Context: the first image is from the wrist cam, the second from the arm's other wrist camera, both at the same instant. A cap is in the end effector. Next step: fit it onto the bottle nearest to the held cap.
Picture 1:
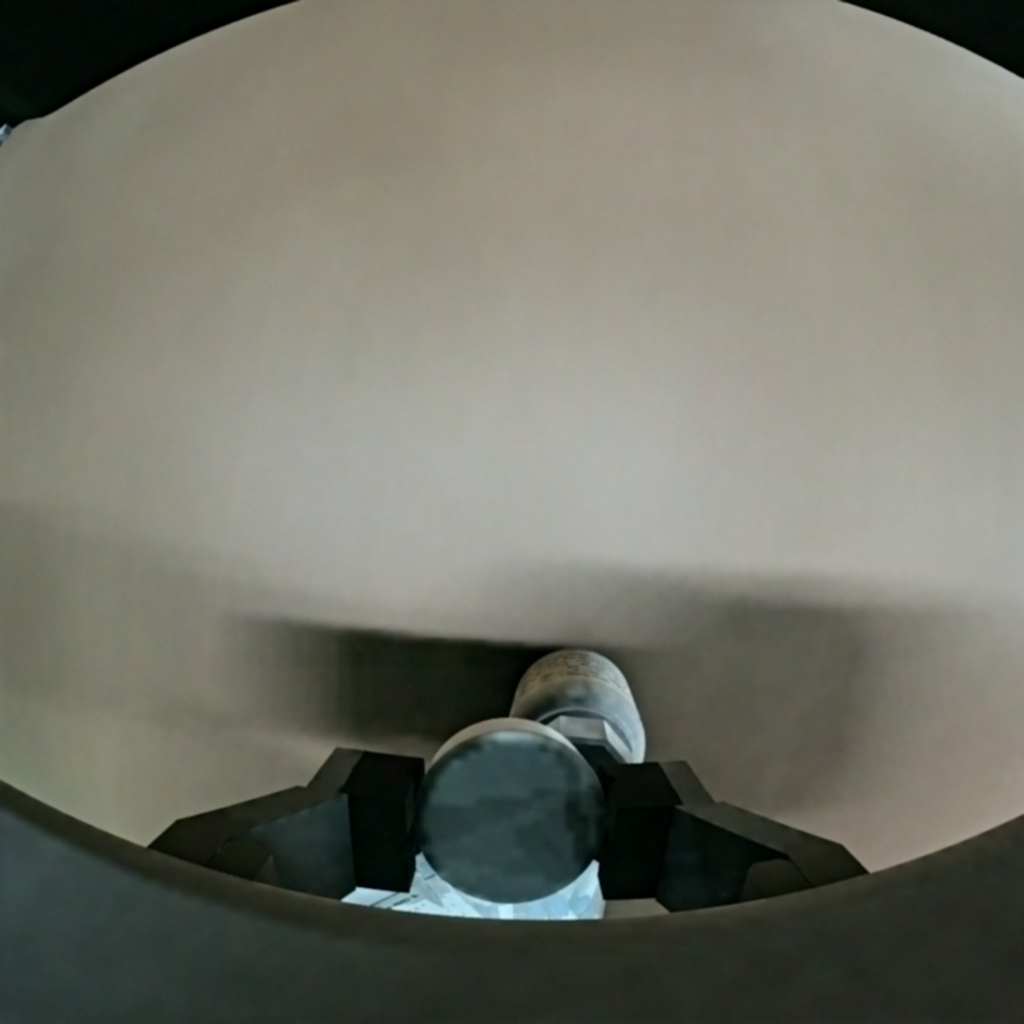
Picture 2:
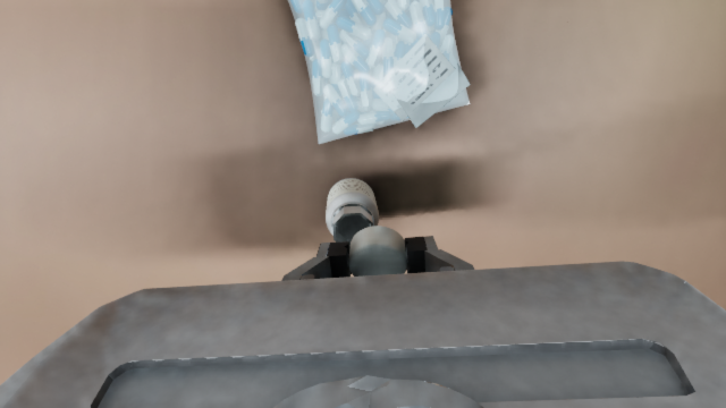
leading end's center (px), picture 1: (507, 797)
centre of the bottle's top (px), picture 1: (575, 787)
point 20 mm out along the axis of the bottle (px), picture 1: (577, 842)
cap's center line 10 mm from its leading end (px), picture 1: (510, 815)
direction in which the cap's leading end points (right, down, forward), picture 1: [-0.04, 0.24, 0.97]
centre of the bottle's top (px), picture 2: (353, 231)
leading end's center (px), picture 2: (377, 247)
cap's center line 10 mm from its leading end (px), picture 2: (377, 260)
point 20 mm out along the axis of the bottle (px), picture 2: (354, 249)
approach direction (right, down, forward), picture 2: [-0.06, -0.36, 0.93]
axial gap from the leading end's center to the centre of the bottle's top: 13.1 mm
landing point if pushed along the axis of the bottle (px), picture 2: (375, 235)
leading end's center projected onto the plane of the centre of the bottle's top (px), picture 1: (514, 765)
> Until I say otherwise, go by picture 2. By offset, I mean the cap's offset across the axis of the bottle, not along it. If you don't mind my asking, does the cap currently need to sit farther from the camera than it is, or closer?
closer
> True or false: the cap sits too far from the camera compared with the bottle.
True
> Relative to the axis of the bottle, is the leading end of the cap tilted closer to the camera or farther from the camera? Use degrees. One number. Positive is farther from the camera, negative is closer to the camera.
-14
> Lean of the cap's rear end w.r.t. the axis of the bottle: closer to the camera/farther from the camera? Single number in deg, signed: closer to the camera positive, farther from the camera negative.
-14
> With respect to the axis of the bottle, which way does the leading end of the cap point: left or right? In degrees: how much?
right, 8°
